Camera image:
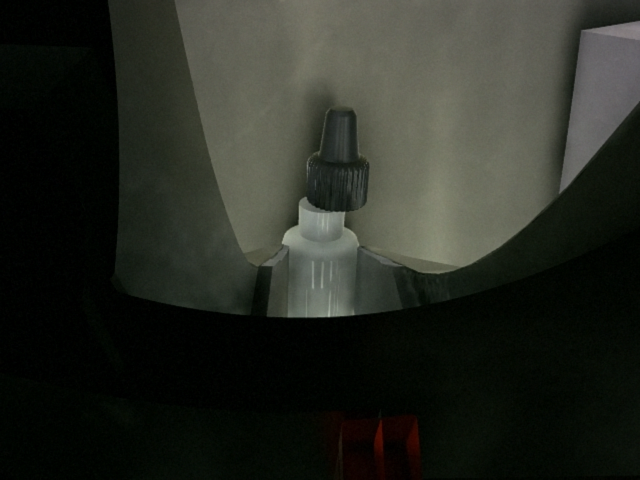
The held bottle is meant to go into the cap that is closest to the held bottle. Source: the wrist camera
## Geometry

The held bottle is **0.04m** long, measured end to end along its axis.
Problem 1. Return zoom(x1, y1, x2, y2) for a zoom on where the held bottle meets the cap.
zoom(230, 130, 430, 330)
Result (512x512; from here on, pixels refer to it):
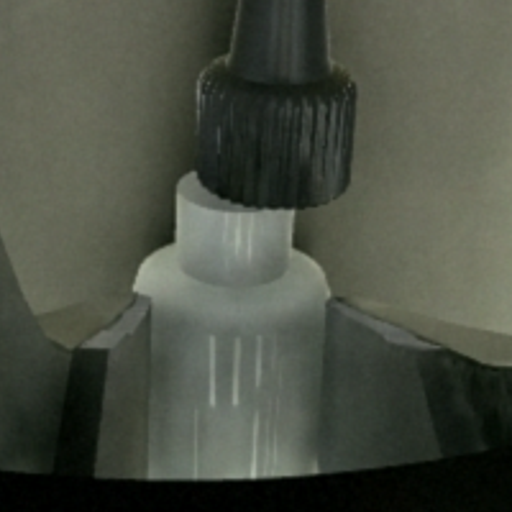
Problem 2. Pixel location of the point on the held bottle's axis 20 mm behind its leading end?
(228,357)
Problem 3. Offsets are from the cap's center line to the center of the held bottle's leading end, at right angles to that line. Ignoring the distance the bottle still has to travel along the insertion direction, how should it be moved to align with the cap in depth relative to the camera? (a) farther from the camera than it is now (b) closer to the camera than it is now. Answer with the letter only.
a
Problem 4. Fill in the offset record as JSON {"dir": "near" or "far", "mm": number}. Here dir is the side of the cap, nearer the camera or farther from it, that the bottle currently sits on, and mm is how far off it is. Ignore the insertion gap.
{"dir": "near", "mm": 1.9}
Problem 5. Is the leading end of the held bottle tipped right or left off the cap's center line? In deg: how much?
0 degrees
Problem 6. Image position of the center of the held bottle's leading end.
(236,188)
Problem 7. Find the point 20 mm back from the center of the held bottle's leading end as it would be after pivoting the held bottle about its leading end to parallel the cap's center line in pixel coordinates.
(228,353)
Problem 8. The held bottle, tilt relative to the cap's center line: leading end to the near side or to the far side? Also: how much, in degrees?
Far side, 2 degrees
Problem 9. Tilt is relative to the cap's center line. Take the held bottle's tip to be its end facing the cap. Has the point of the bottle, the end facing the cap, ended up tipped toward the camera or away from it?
Away from it
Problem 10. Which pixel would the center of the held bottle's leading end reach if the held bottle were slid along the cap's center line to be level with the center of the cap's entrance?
(236,185)
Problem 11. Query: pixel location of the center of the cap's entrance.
(272,179)
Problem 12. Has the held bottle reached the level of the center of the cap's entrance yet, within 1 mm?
Yes
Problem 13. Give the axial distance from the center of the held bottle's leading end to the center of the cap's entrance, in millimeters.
0.3 mm
